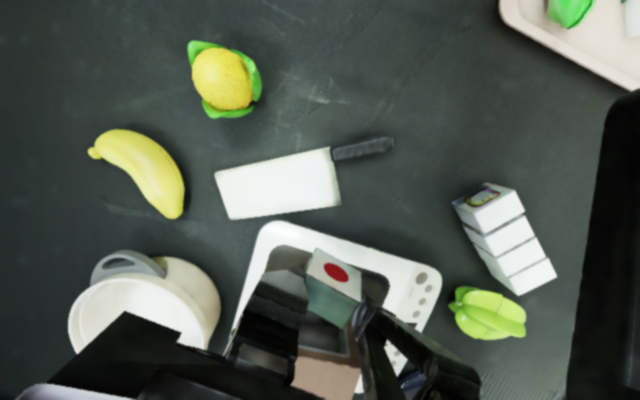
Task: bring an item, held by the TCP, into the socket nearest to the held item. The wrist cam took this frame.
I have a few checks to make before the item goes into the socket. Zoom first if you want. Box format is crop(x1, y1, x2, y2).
crop(220, 220, 390, 390)
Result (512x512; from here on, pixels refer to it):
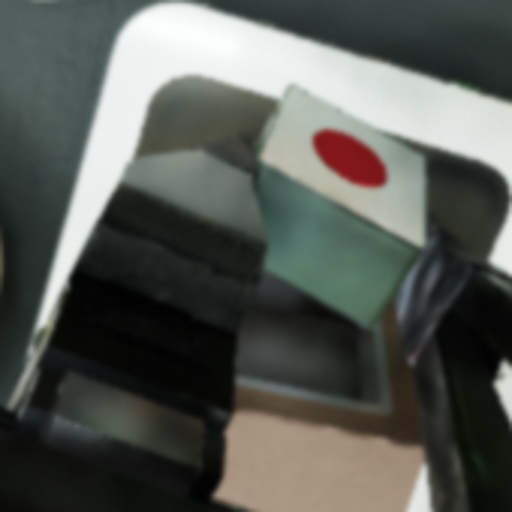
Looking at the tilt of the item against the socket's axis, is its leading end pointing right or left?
Left
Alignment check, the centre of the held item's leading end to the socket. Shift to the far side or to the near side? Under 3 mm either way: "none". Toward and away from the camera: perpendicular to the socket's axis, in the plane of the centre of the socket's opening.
Far side
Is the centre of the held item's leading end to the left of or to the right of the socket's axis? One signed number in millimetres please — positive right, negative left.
-4.4
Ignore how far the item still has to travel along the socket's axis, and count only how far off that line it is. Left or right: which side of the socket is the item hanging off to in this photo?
left
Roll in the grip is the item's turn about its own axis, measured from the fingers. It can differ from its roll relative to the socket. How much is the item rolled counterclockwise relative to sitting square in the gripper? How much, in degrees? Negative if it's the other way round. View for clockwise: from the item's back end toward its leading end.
-9
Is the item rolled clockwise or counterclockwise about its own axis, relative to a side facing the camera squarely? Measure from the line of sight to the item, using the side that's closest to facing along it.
Counterclockwise
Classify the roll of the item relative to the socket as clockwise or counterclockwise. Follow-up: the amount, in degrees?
9 degrees clockwise
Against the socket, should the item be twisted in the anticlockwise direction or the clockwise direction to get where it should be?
anticlockwise
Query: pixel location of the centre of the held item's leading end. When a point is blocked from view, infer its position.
(305,232)
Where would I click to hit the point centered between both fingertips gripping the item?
(323,187)
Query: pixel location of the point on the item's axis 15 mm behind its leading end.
(335,181)
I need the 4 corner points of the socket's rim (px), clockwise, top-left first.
(230,256), (368,286), (382,406), (213,370)
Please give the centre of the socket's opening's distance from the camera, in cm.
20.6 cm
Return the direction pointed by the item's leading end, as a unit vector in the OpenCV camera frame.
[-0.44, 0.86, 0.26]
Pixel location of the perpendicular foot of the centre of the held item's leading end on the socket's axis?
(330,216)
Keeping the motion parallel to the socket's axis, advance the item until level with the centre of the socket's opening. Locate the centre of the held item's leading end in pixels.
(274,344)
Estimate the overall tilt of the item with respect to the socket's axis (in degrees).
13
